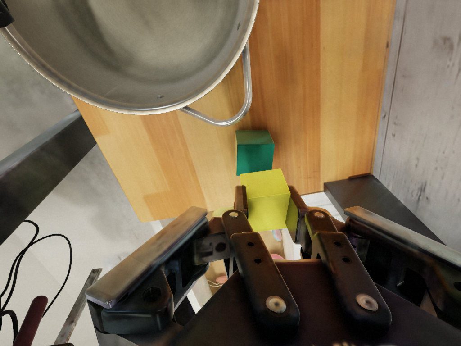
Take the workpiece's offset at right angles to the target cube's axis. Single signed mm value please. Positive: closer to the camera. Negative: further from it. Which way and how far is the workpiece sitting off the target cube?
-7.6
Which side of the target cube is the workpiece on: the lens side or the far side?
the far side
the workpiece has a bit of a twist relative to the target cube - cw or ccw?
ccw
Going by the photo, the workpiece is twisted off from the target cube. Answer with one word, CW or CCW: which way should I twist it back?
CW
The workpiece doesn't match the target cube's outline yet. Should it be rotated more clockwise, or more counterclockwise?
It should be rotated more clockwise.
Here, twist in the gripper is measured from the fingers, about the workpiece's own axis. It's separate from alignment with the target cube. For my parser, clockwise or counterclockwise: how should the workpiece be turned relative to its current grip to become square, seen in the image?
clockwise
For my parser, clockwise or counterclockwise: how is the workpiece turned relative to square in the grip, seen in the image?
counterclockwise
